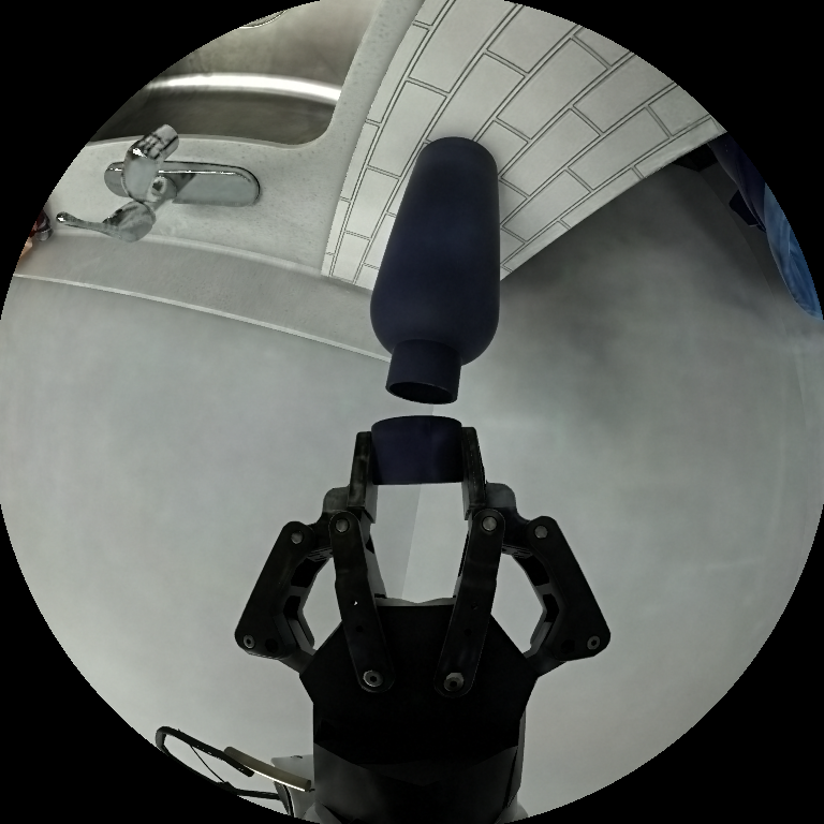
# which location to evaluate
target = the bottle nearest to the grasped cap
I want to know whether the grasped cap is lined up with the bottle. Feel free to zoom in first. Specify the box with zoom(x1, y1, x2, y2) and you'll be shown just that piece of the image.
zoom(320, 320, 520, 520)
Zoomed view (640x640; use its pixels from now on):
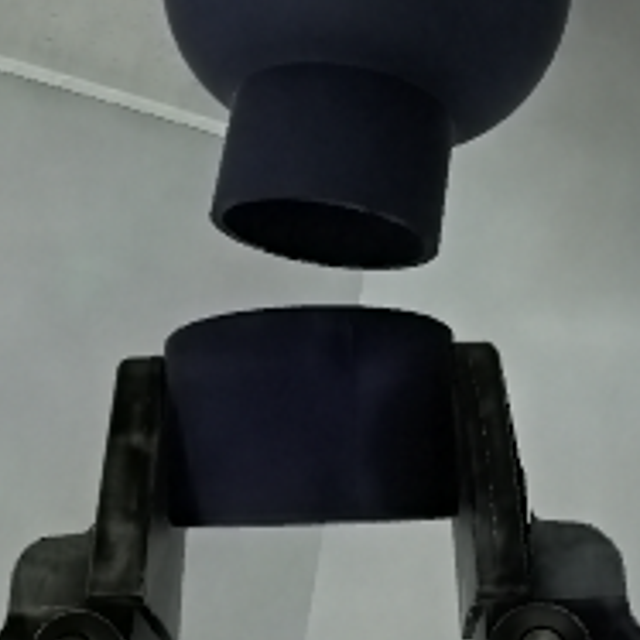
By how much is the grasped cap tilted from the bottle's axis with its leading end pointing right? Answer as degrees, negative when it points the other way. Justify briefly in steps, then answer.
Leading end at (308, 338)
20 mm back along its center line: (313, 474)
If it were straight, that would be at (286, 472)
The difference has a component of 26.5 px right
At about 6.95 px/mm, that's 26.5 / 6.95 = 3.8 mm
Its tail end leans asin(3.8 / 20) = 11° that way, so its leading end points left
Final answer: -11
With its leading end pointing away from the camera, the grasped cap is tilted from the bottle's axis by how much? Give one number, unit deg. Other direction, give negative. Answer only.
+2
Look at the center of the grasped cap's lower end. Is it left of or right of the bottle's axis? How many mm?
right, 0.3 mm
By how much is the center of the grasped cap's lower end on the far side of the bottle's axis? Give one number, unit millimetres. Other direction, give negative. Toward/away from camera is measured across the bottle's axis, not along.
-5.4
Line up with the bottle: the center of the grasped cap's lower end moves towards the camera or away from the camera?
away
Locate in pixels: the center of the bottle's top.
(323, 236)
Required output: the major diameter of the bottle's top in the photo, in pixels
232 px
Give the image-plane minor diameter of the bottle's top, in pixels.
66 px
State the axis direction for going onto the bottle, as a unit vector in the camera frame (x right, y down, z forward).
[0.16, -0.96, 0.22]
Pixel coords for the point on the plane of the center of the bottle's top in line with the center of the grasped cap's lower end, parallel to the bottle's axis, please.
(327, 226)
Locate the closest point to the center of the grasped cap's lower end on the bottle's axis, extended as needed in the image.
(305, 344)
